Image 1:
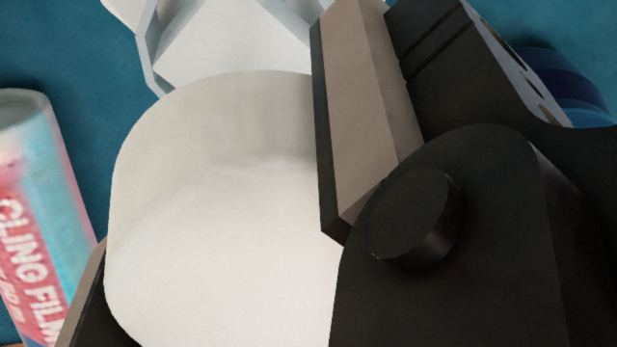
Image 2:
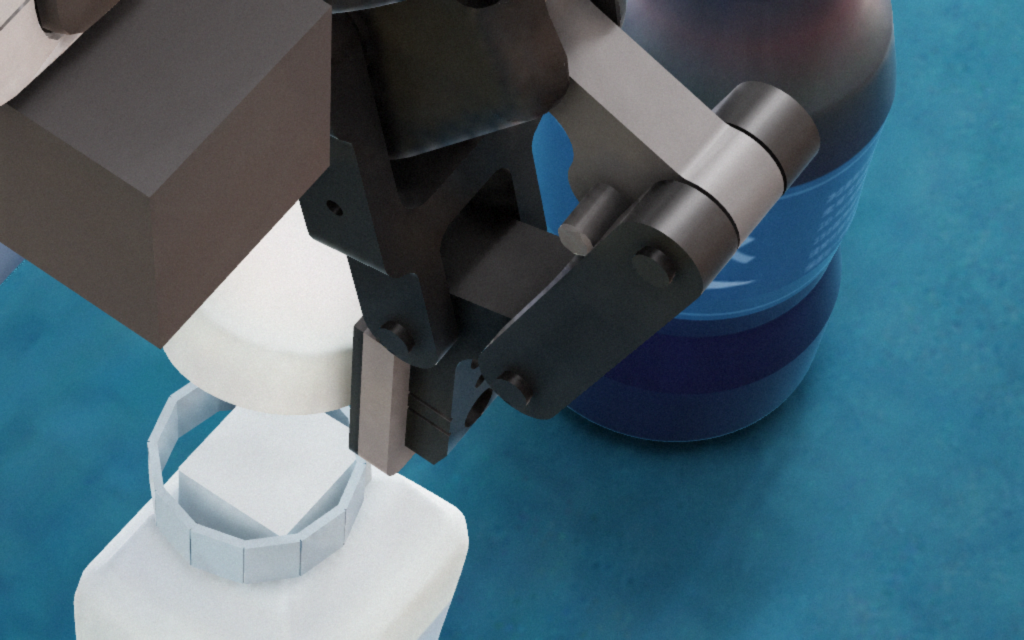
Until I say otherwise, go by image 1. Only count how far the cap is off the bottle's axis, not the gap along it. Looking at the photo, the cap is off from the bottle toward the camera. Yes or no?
No

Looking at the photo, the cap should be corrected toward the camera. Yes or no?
Yes

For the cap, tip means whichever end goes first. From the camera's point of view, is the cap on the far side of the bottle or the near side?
The far side

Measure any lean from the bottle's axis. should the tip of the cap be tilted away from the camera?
yes

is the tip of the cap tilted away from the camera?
no

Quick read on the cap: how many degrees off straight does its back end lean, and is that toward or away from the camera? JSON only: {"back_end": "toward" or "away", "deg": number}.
{"back_end": "away", "deg": 6}

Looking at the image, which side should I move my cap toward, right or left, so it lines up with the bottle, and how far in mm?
Left, 4.5 mm

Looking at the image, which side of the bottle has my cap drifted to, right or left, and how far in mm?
Right, 4.5 mm

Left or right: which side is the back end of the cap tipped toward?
Right

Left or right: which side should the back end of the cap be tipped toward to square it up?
Left

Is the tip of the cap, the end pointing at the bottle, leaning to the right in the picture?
No
